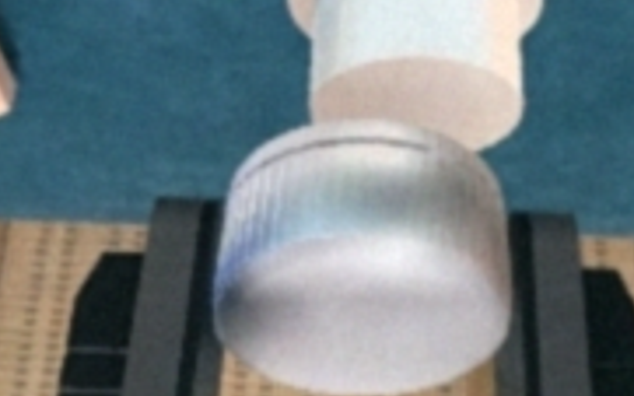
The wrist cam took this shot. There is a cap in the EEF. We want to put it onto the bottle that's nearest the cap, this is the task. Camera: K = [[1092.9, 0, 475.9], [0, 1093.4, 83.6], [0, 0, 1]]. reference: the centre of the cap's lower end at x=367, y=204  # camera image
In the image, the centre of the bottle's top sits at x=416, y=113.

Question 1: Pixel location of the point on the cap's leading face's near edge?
x=365, y=116
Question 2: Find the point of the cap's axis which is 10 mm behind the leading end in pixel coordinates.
x=364, y=276
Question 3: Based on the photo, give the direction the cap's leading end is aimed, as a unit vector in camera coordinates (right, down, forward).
[-0.04, -0.74, 0.67]
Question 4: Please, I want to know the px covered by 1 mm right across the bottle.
8.5
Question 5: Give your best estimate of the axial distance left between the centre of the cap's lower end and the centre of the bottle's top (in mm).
8.6 mm
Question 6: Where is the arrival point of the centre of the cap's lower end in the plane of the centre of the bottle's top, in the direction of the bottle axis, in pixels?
x=368, y=140
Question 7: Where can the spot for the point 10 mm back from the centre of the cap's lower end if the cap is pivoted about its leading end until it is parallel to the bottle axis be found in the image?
x=365, y=284
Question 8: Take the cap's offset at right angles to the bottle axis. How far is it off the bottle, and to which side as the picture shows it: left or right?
5.8 mm to the left
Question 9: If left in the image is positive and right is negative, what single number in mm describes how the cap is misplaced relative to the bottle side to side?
+5.8 mm
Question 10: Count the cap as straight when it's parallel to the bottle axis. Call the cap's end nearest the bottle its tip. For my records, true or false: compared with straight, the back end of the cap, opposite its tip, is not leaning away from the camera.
True
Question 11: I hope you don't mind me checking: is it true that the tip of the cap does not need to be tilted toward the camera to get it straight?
No
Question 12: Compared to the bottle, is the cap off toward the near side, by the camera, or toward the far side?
Toward the far side, 6.7 mm.
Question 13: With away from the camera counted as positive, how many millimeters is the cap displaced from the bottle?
6.7 mm
